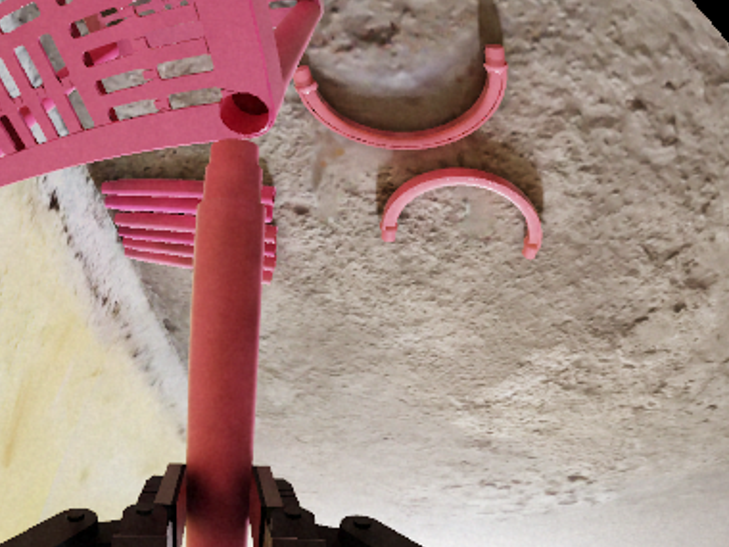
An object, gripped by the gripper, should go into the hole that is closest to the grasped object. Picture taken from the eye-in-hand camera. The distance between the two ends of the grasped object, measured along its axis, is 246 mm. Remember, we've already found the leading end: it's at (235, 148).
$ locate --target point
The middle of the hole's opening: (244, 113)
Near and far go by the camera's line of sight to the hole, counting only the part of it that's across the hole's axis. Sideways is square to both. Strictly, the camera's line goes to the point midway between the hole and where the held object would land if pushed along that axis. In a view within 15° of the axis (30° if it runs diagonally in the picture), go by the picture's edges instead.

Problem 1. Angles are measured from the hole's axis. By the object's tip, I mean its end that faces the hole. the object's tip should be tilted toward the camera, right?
no
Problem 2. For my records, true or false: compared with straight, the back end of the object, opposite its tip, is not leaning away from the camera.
False
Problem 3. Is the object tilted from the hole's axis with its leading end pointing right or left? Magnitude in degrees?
left, 20.2 degrees
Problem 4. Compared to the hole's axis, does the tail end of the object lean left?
no
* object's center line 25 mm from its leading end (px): (231, 209)
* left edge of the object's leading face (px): (211, 145)
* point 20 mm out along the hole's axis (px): (232, 133)
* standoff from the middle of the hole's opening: 31 mm
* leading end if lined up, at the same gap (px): (226, 146)
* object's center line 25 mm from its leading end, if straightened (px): (217, 184)
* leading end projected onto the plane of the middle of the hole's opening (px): (252, 115)
